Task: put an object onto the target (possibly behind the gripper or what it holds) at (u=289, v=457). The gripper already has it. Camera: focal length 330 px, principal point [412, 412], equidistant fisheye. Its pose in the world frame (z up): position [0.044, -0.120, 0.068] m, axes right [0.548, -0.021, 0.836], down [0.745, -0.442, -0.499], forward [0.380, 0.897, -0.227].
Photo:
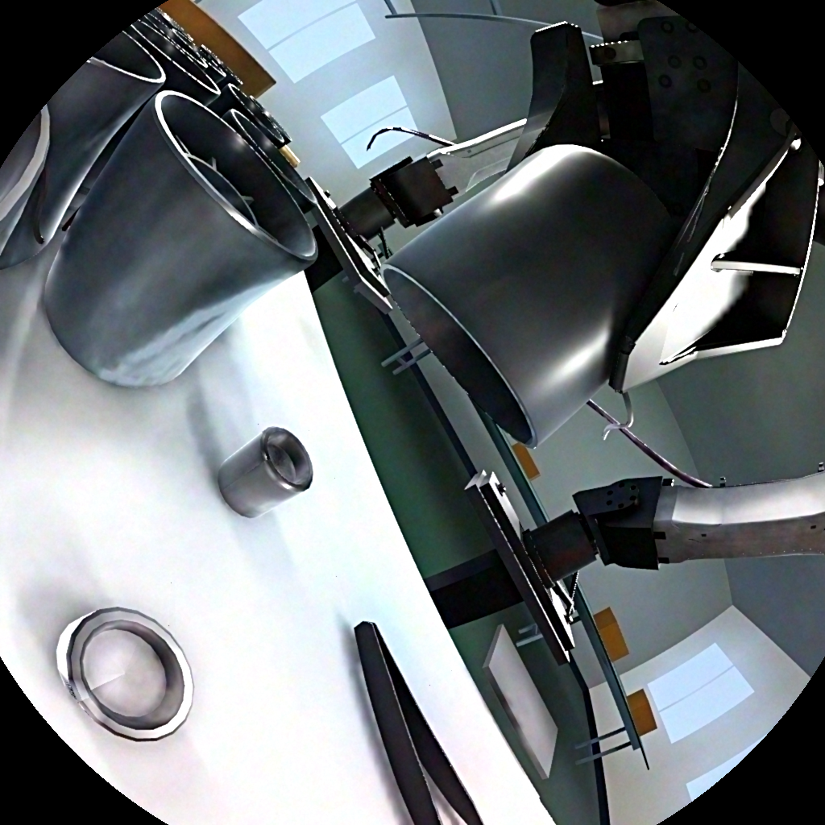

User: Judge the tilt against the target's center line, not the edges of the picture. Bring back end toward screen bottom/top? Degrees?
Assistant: Toward screen bottom, 8°
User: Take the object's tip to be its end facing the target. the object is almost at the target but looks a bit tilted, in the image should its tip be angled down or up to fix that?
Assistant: its tip should be angled up.
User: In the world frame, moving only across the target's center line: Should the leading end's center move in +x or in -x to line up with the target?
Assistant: -x
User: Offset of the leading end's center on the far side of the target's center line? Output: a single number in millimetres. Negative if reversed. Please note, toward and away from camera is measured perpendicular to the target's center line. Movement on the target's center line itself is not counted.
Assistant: 7.1
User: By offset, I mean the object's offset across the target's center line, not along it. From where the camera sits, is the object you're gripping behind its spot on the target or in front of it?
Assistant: Behind
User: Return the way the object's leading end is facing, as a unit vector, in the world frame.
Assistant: [0.08, -0.23, -0.97]
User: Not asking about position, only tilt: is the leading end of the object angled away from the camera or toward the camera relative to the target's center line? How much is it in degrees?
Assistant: 11° toward
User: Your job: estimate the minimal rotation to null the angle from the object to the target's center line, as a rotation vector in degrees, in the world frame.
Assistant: [13, 4, 0]
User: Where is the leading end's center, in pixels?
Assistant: [455, 359]
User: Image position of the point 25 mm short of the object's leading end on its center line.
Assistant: [533, 294]
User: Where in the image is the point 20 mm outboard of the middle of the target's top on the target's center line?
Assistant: [353, 416]
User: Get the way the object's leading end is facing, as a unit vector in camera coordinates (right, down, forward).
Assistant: [-0.76, 0.64, 0.05]
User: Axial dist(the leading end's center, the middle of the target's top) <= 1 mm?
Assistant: no
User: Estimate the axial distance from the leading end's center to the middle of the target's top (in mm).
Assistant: 44.6
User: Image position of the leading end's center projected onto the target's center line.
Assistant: [451, 354]
